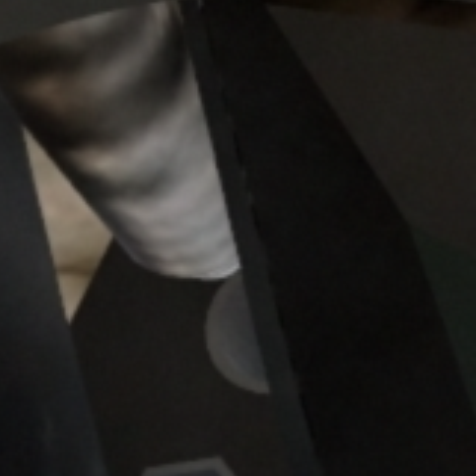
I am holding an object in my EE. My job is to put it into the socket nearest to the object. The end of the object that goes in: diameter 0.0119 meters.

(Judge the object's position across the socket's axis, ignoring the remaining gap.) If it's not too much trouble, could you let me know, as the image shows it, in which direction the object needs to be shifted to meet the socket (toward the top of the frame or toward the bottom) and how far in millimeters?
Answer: Toward the top of the frame, 2.6 mm
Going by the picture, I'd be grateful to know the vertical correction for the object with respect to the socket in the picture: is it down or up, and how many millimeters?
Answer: Up, 2.6 mm
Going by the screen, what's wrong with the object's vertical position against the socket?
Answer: It's low
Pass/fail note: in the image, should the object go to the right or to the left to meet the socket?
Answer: To the left
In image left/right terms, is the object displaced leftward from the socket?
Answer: No
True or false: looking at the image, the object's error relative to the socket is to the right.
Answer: True
